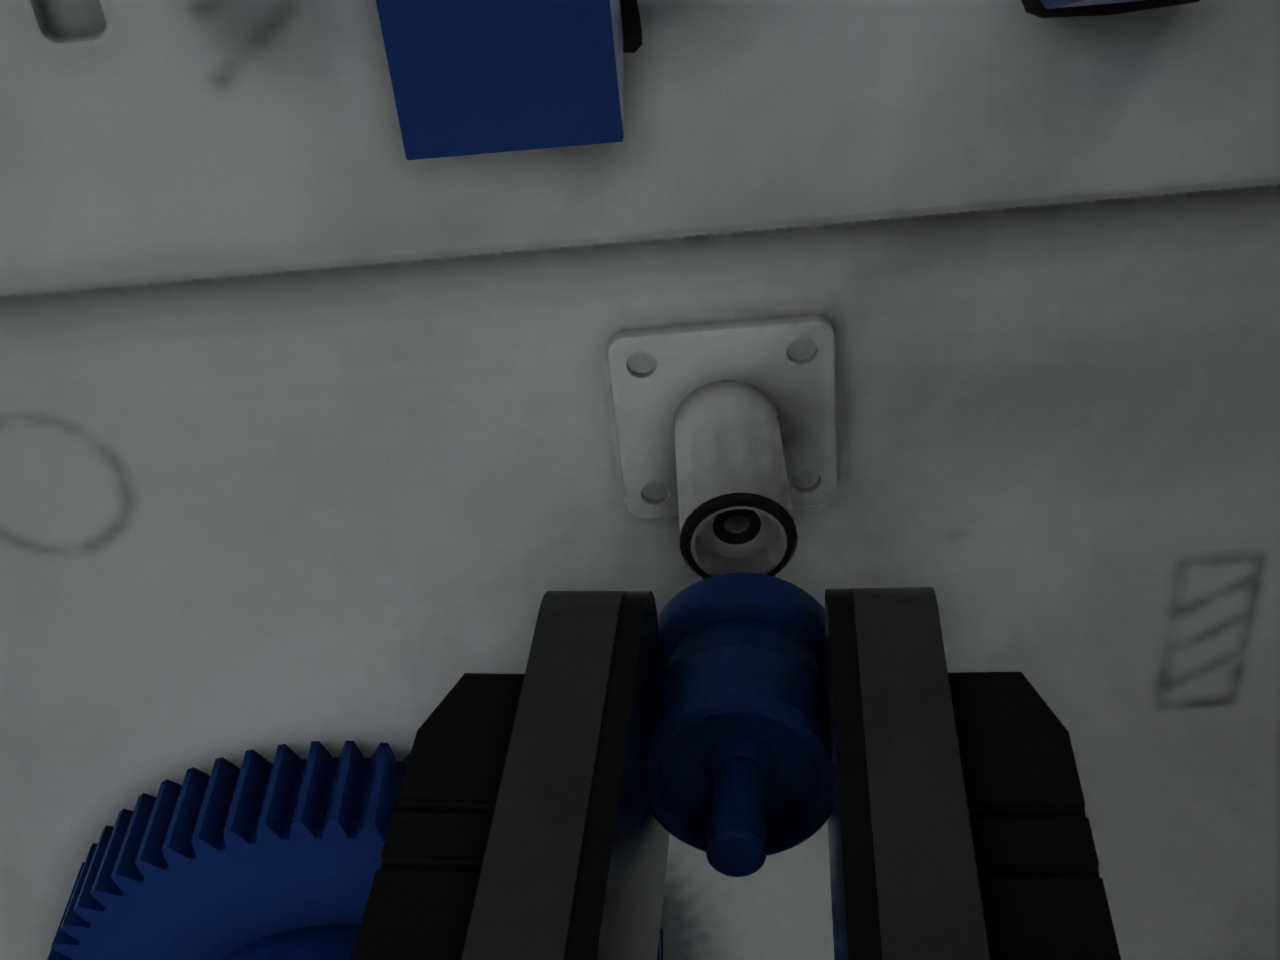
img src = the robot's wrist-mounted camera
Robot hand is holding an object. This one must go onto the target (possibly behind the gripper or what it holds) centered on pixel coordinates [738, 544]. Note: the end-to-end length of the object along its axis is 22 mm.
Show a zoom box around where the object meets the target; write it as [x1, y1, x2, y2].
[310, 290, 980, 960]
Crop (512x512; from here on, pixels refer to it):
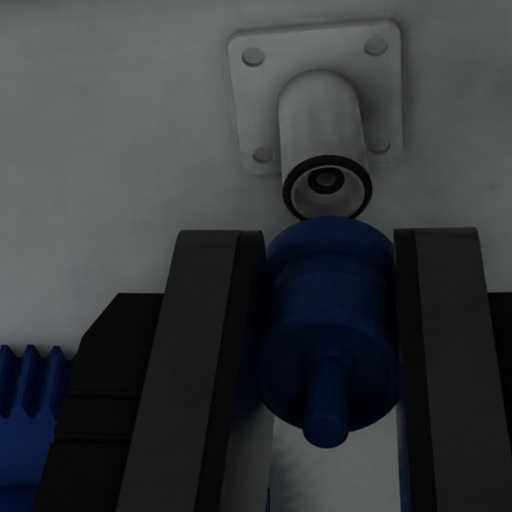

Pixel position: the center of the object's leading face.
(332, 277)

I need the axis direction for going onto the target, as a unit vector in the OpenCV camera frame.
[-0.01, -0.59, 0.81]

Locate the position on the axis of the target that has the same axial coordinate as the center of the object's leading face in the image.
(331, 230)

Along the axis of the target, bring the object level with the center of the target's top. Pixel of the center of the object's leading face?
(328, 241)

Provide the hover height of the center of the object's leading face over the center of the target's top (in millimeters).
5.1

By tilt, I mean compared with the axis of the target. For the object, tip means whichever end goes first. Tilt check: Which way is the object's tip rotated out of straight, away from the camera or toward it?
The tip is rotated 10° away from the camera.

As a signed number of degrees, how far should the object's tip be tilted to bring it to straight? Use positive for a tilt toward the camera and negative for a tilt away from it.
+10°

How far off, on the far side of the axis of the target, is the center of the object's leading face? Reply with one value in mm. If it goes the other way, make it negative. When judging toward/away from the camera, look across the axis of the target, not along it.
5.7

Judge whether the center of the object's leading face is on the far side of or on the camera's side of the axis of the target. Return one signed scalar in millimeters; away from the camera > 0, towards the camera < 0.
5.7

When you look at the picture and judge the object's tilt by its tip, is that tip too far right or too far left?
The tip is too far right.

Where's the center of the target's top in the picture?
(327, 194)

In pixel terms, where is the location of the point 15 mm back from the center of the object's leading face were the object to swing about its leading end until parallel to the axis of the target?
(344, 402)

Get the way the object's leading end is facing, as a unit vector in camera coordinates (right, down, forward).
[0.09, -0.44, 0.89]
